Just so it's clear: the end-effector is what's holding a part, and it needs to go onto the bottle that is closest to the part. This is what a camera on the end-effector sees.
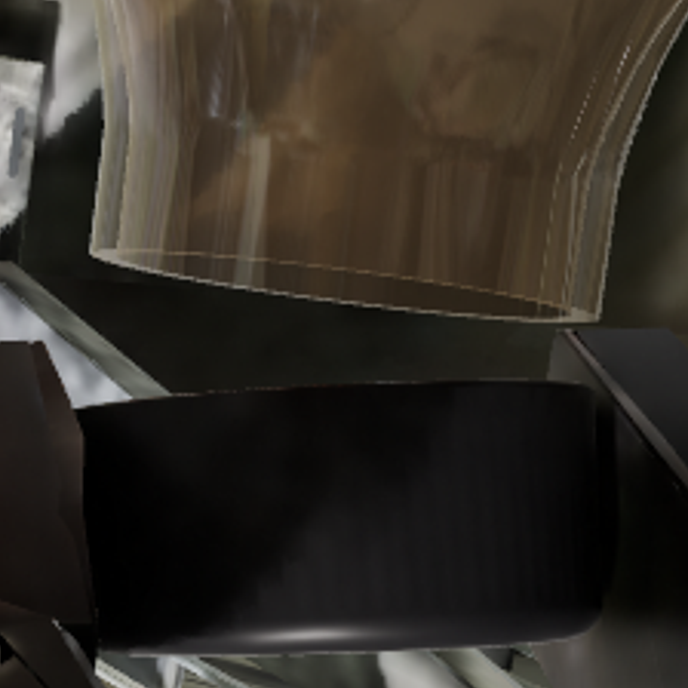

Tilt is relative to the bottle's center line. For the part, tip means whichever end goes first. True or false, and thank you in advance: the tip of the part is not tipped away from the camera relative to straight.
False
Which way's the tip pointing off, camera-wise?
Away from the camera.
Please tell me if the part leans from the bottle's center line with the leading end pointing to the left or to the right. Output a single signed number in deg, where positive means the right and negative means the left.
-11
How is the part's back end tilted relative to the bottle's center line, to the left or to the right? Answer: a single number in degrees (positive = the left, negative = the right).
-11
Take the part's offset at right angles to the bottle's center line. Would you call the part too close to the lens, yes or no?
No
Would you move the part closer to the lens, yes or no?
Yes
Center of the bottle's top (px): [341, 284]
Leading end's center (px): [323, 399]
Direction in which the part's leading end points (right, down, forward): [-0.04, -1.00, 0.03]
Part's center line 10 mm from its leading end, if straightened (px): [297, 570]
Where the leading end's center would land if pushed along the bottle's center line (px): [342, 267]
